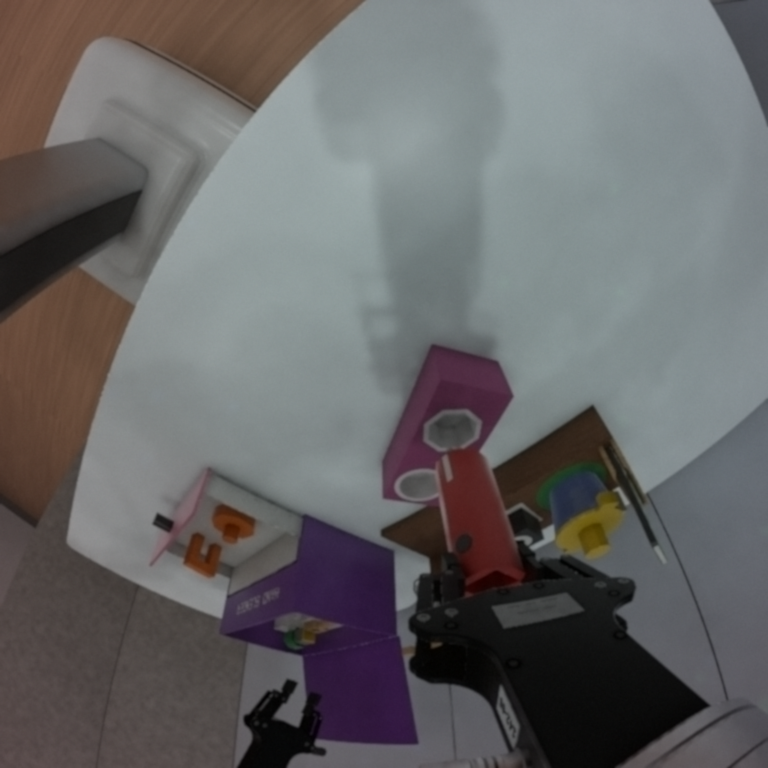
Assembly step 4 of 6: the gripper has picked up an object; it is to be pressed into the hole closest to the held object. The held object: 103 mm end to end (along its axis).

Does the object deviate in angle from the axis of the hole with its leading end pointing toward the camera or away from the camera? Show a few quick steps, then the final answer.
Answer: Leading end at [457, 452]
50 mm back along its center line: [471, 507]
If it were straight, that would be at [469, 513]
The difference has a component of 4.5 px toward the camera
At about 0.86 px/mm, that's 4.5 / 0.86 = 5.2 mm
Its back end leans asin(5.2 / 50) = 6° that way, so its leading end points away from the camera
Answer: Away
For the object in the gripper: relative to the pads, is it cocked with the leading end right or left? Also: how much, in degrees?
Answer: 0°
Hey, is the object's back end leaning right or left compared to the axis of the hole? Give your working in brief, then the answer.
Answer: Leading end at [457, 452]
50 mm back along its center line: [471, 507]
If it were straight, that would be at [469, 513]
The difference has a component of 3.6 px right
At about 1.67 px/mm, that's 3.6 / 1.67 = 2.2 mm
Its back end leans asin(2.2 / 50) = 3° that way, so its leading end points left
Answer: Right
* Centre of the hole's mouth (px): [452, 431]
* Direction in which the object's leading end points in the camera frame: [-0.03, -0.52, 0.86]
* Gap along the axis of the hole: 21.2 mm
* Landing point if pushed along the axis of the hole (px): [452, 431]
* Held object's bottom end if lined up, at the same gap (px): [456, 452]
